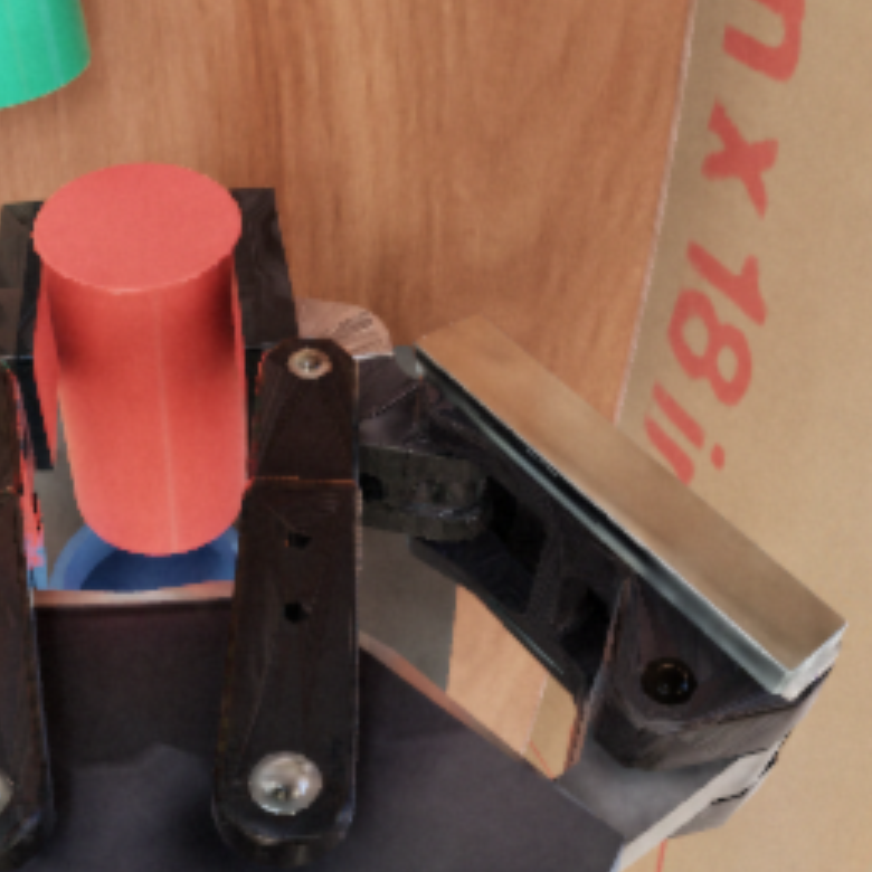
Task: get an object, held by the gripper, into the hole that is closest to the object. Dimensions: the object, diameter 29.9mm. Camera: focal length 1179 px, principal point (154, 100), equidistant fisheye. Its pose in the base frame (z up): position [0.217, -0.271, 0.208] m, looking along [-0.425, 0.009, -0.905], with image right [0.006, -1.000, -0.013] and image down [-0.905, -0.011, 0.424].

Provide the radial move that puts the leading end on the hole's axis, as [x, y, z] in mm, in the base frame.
[-4.8, 1.7, 17.3]
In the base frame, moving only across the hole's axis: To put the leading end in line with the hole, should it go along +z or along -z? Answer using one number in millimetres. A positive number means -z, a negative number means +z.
-17.3
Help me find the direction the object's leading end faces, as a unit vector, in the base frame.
[-0.99, -0.07, -0.13]
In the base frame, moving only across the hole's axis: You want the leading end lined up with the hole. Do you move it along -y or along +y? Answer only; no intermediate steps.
+y
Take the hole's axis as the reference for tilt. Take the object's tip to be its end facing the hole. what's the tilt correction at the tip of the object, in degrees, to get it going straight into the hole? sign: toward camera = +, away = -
-6°
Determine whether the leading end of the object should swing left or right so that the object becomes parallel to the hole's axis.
right
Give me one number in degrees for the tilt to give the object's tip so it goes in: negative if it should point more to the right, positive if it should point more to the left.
-6°
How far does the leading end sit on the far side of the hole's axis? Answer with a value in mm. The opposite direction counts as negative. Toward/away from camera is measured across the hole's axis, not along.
16.9
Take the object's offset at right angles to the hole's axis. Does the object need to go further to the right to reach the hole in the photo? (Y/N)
N
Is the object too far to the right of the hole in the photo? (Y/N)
Y
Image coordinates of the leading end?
(161, 489)
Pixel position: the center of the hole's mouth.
(151, 585)
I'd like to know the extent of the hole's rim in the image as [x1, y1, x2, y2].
[62, 508, 243, 667]
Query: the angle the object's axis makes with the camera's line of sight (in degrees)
39°
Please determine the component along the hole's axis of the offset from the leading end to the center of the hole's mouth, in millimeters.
2.5 mm
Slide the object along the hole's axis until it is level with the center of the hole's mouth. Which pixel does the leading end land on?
(163, 496)
